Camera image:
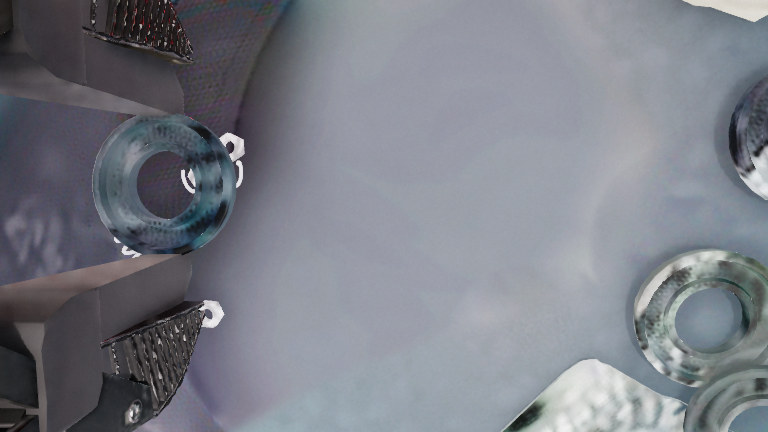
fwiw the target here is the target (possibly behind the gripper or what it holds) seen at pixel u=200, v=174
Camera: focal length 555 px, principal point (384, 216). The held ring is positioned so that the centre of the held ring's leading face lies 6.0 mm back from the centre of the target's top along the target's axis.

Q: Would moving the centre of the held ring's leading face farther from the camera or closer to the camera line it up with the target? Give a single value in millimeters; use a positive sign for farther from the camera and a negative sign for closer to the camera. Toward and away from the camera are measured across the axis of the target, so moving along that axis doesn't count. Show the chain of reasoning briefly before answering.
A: Leading end at (169, 185), target at (200, 174)
Gap along the axis ≈ 6.0 mm
Pushed straight on, it lands at (177, 184)
Its miss has a component of 23.8 px farther from the camera
Scale that way ≈ 2.76 px/mm
Offset = 23.8 / 2.76 = 8.6 mm
So: -8.6
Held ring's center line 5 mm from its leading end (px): (161, 184)
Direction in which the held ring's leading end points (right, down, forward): [0.10, -0.05, 0.99]
